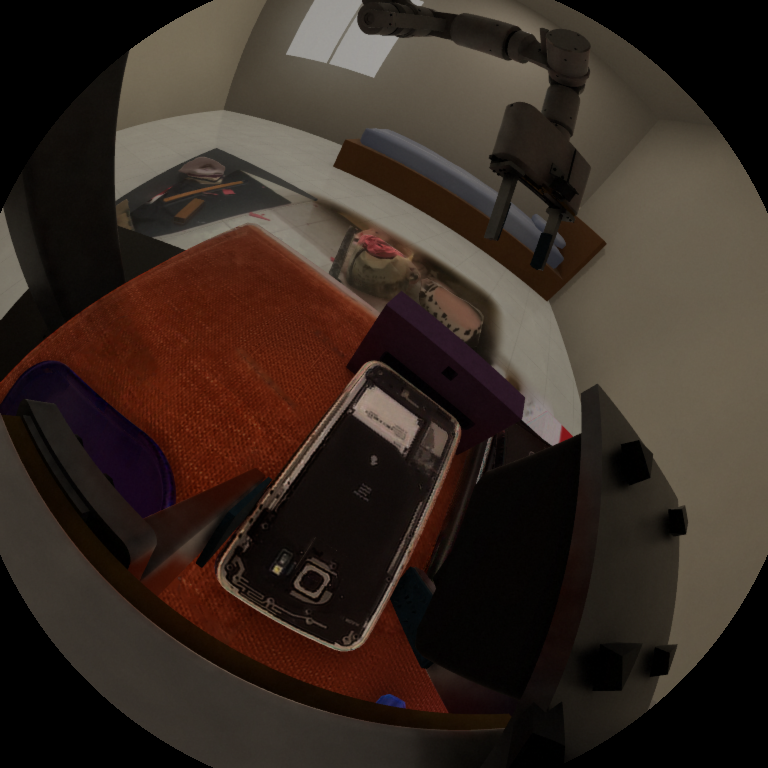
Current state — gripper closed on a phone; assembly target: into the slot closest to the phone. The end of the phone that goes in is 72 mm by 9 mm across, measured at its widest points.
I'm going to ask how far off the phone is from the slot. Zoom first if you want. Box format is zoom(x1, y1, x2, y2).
zoom(130, 200, 570, 640)
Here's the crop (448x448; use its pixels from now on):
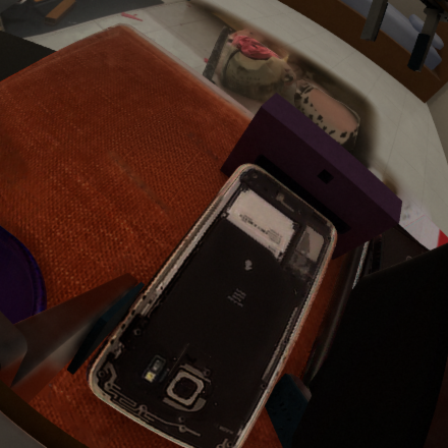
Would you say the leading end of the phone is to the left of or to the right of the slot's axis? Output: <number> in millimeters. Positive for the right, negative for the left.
-5.3
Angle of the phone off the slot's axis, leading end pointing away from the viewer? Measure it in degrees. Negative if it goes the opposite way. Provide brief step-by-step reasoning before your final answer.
Leading end at (293, 196)
50 mm back along its center line: (255, 264)
If it were straight, that would be at (255, 260)
The difference has a component of 2.5 px away from the viewer
At about 1.0 px/mm, that's 2.5 / 1.0 = 2.5 mm
Its tail end leans asin(2.5 / 50) = 3° that way, so its leading end points toward the viewer
Answer: -3
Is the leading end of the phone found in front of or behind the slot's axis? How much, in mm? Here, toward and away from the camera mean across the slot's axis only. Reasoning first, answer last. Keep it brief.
Leading end at (293, 196), slot at (303, 196)
Gap along the axis ≈ 6.8 mm
Pushed straight in, it lands at (297, 189)
Its miss has a component of 2.2 px toward the viewer
Scale that way ≈ 1.17 px/mm
Offset = 2.2 / 1.17 = 1.9 mm
Answer: 1.9 mm in front
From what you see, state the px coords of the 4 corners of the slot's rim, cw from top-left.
(260, 152), (352, 228), (341, 235), (252, 162)
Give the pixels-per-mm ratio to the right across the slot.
1.6
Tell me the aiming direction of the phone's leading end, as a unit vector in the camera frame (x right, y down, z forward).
[0.44, -0.64, 0.63]
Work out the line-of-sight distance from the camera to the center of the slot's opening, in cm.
18.0 cm
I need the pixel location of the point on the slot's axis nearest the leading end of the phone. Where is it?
(299, 203)
